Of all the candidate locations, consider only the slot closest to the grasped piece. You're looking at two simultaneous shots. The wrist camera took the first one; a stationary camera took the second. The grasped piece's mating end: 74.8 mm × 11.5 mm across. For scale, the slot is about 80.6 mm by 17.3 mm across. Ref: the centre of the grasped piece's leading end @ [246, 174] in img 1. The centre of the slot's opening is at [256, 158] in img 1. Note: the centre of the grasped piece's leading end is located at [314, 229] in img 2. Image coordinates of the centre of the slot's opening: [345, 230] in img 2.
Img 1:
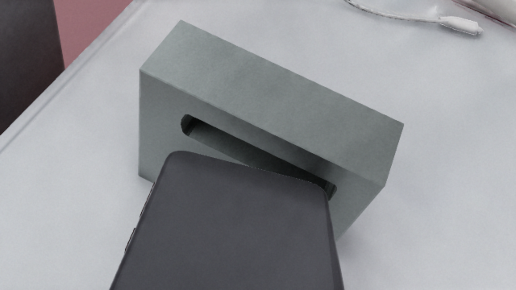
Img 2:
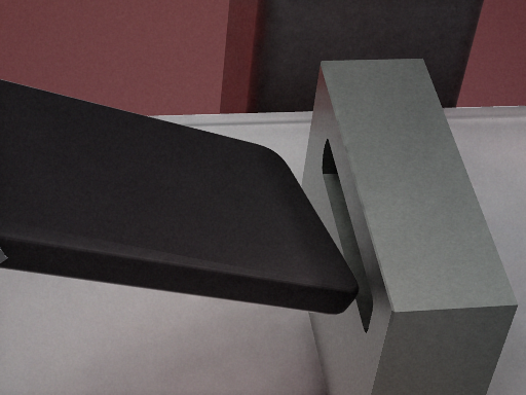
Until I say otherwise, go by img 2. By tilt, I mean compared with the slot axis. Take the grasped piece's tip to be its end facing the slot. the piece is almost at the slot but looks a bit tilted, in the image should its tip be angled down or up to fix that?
its tip should be angled up.
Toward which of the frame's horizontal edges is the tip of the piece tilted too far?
Toward the bottom edge
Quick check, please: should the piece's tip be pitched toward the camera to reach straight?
Yes
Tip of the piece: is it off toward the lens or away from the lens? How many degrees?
Away from the lens, 31°
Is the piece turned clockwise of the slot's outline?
No.
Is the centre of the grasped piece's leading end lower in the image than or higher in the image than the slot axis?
Higher
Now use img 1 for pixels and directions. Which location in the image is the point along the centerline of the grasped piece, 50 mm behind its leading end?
[240, 239]
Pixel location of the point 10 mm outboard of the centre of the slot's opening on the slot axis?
[247, 174]
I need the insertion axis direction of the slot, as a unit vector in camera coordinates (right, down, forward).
[0.39, -0.72, 0.58]
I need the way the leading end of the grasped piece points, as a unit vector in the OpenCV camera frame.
[0.02, -0.43, 0.90]
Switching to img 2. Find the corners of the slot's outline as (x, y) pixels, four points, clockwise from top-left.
[326, 133], [374, 303], [366, 338], [320, 168]
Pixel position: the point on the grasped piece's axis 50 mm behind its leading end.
[199, 206]
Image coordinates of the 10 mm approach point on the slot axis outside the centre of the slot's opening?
[316, 231]
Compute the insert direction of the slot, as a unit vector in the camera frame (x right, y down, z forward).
[0.98, -0.04, 0.17]
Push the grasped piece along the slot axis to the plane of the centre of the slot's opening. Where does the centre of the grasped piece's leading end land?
[345, 228]
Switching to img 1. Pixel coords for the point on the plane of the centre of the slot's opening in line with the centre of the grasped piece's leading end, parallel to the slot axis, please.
[255, 157]
